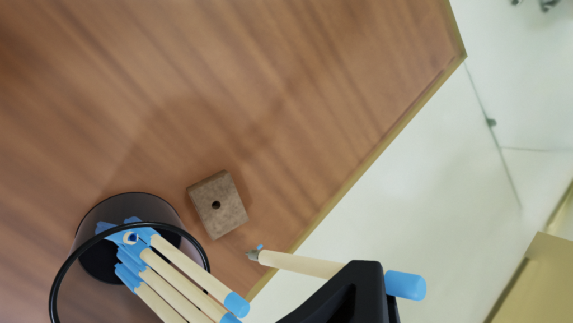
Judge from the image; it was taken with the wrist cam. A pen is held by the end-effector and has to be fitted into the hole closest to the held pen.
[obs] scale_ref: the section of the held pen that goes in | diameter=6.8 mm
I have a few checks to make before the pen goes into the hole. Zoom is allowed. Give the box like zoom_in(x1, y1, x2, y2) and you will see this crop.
zoom_in(190, 190, 300, 300)
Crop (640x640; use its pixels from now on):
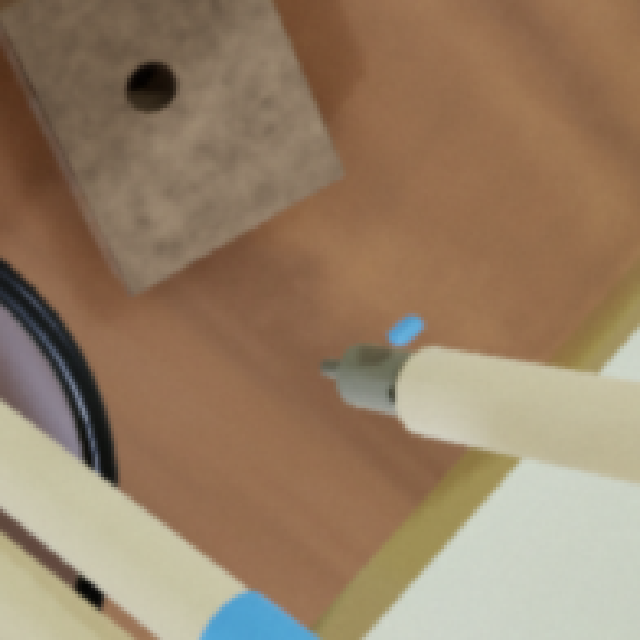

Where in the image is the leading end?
(323,366)

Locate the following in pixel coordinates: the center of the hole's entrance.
(151,87)

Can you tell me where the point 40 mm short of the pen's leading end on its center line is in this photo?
(562,413)

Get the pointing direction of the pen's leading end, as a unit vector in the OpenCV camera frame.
[-0.67, 0.10, 0.73]

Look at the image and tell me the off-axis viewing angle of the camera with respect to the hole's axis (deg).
23 degrees

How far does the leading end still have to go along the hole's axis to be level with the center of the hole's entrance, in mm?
91.2 mm

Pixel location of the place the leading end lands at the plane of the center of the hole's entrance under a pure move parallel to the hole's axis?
(112,127)

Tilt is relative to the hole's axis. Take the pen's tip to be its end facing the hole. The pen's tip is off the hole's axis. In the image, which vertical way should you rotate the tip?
Up

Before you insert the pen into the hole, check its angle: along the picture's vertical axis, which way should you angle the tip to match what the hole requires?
Up

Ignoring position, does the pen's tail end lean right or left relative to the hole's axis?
Right

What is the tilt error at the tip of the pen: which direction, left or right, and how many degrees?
Left, 15°

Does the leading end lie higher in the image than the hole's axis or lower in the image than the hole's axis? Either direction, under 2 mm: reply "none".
Lower
